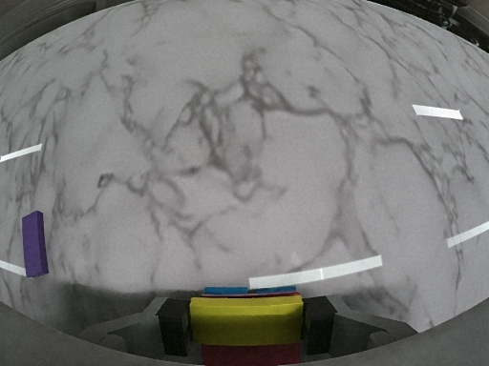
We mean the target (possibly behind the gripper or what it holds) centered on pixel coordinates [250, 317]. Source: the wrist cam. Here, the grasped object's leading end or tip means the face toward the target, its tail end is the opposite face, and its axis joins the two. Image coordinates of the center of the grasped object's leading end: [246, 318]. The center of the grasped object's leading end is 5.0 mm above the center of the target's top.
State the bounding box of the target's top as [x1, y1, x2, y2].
[199, 291, 301, 337]

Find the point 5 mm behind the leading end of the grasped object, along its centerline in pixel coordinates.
[246, 324]

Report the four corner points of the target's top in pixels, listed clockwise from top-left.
[199, 295], [300, 291], [301, 333], [200, 337]

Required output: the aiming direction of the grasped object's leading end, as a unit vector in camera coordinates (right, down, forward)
[0.01, 0.03, 1.00]

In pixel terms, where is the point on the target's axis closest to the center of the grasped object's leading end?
[251, 319]

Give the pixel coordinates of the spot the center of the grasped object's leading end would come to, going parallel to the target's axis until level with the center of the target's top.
[246, 315]

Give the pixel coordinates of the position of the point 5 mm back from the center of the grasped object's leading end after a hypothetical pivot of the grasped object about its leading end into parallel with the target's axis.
[246, 320]

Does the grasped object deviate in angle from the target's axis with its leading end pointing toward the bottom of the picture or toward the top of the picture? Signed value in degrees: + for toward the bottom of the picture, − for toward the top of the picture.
-19.6

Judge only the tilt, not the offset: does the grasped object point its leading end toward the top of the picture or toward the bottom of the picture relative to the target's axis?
Up

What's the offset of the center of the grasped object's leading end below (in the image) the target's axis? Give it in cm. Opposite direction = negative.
-0.06

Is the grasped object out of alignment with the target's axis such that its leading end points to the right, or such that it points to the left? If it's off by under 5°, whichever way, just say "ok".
ok

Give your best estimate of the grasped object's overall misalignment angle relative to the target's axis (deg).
19.6
